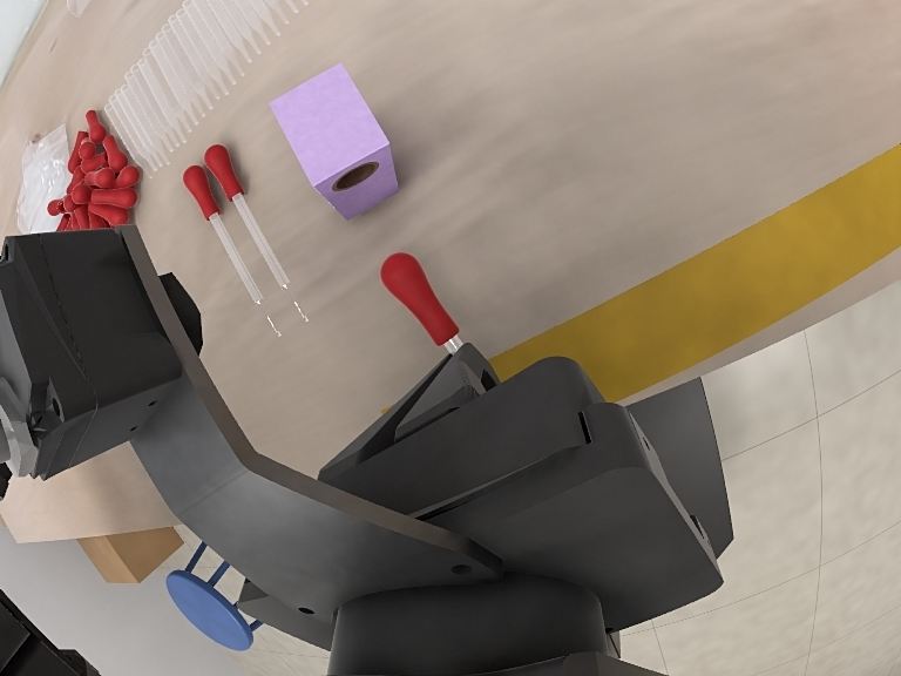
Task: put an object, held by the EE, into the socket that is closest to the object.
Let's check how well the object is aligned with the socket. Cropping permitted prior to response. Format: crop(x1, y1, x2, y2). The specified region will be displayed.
crop(250, 140, 520, 410)
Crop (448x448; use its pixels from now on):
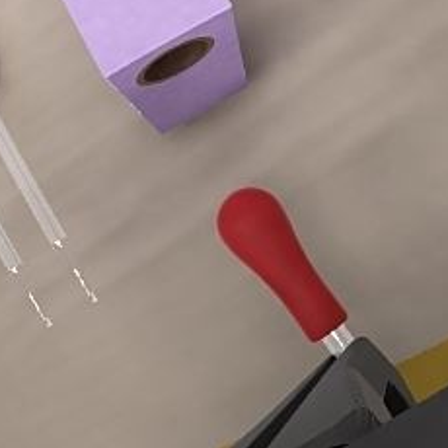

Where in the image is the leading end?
(230, 194)

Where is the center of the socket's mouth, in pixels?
(175, 61)

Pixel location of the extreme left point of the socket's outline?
(143, 79)

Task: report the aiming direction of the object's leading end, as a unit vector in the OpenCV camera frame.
[-0.59, -0.80, -0.12]

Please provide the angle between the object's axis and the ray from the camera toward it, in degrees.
83°

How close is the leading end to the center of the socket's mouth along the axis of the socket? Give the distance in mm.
31.7 mm

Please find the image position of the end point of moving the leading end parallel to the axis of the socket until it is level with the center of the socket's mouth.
(163, 75)

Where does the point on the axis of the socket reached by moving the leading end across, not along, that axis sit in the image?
(244, 183)

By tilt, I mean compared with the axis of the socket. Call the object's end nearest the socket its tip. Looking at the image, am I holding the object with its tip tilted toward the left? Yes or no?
Yes
